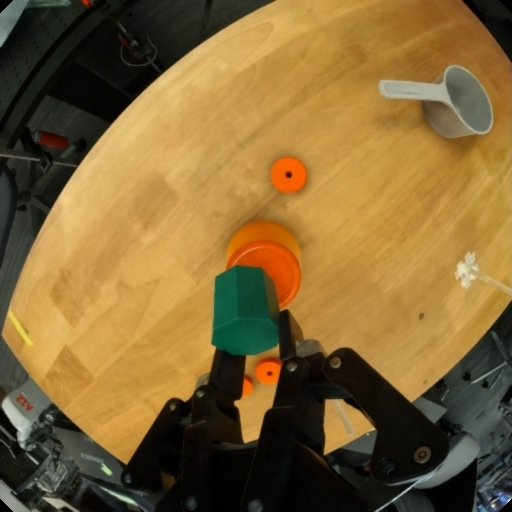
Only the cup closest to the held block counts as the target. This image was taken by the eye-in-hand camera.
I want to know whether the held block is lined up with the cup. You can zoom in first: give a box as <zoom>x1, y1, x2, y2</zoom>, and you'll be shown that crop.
<zoom>140, 160, 310, 330</zoom>
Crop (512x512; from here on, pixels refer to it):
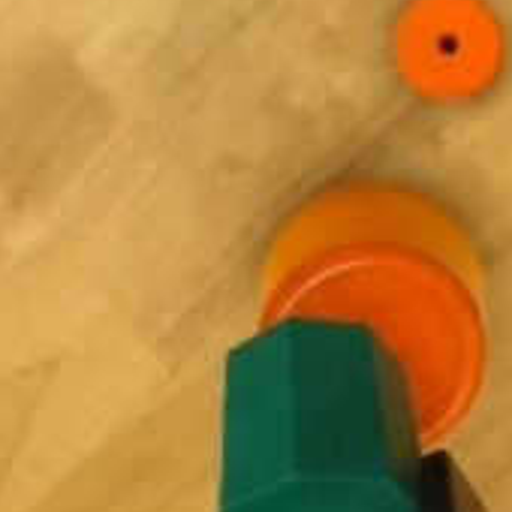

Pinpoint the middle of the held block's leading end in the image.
[311, 384]

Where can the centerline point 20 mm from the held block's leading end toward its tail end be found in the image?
[317, 459]

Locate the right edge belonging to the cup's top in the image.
[477, 377]

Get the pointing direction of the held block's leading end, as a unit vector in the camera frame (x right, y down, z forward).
[-0.09, -0.63, 0.77]

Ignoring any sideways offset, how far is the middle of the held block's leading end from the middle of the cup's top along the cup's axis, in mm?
Can't tell exactly from this far: probably 12 to 31 mm. A closer look would help.

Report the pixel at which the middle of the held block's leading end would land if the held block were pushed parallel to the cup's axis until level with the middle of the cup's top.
[319, 354]

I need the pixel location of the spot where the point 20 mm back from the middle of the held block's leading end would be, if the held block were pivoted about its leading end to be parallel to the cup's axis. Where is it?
[302, 418]

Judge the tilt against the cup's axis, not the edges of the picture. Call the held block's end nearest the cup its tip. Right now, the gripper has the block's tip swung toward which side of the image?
Left

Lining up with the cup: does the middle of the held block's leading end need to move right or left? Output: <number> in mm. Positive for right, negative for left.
12.5

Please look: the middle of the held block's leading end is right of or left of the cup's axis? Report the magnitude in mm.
12.5 mm left

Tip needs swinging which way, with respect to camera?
Away from the camera.

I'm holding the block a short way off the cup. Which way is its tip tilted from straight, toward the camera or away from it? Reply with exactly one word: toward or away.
toward

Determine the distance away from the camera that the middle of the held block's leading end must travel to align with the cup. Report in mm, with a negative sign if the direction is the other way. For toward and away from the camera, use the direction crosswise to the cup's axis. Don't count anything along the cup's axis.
0.3

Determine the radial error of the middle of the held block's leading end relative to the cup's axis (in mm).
12.5
